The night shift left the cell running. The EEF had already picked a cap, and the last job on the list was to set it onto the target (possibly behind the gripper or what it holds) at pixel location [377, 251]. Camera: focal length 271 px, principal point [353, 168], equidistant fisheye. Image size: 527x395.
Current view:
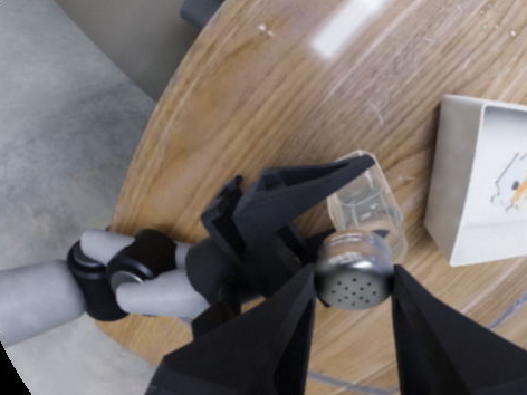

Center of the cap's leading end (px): [354, 257]
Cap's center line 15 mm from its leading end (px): [354, 281]
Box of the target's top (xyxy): [346, 225, 407, 274]
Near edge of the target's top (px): [372, 225]
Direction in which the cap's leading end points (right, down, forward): [0.01, -0.43, 0.90]
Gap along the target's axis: 6 mm
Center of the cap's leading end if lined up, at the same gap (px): [379, 258]
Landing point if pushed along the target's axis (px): [353, 249]

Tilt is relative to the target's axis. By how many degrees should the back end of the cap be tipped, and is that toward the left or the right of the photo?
8°, toward the right.

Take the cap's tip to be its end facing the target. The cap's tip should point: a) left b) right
a

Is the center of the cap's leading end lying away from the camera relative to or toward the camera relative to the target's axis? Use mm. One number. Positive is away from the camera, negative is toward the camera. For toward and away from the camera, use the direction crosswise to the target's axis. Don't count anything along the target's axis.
-4

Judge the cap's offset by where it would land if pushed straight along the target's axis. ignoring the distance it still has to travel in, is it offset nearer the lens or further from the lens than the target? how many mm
nearer the lens, 4 mm
